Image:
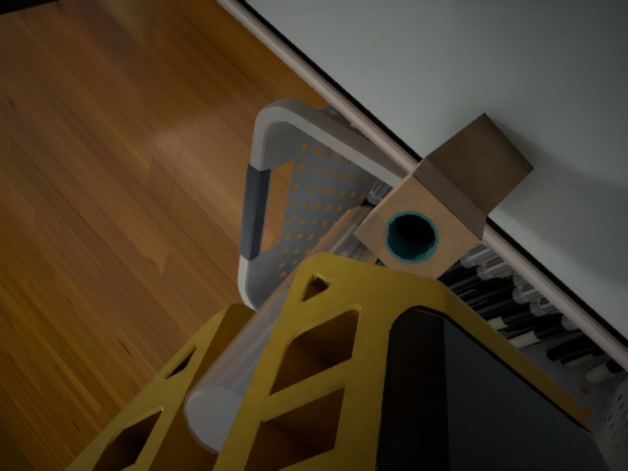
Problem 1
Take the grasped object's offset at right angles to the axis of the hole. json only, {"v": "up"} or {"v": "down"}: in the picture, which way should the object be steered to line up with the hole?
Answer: {"v": "down"}

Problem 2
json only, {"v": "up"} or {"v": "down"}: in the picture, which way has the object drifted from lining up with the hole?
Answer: {"v": "up"}

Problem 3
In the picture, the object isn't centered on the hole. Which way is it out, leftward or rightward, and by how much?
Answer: Leftward, 7.6 mm

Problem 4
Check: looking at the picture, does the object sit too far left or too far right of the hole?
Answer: Too far left

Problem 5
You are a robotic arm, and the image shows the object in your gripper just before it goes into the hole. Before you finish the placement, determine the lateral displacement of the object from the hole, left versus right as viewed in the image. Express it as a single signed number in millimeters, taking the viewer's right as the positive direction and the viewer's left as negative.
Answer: -7.6 mm
